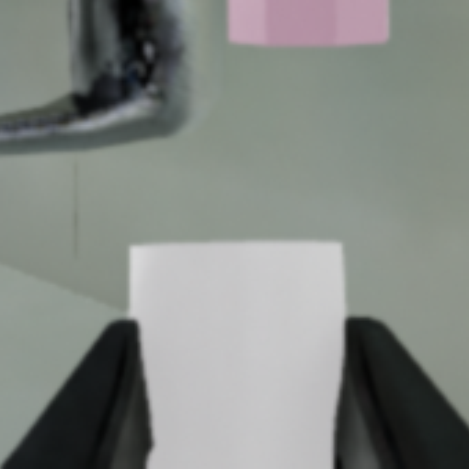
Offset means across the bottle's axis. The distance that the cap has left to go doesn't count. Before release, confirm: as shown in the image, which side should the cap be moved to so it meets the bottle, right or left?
Right
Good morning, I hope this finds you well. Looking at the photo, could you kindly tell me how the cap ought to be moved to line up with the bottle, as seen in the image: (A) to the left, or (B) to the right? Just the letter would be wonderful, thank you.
B
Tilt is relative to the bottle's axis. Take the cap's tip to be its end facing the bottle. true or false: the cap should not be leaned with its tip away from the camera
true
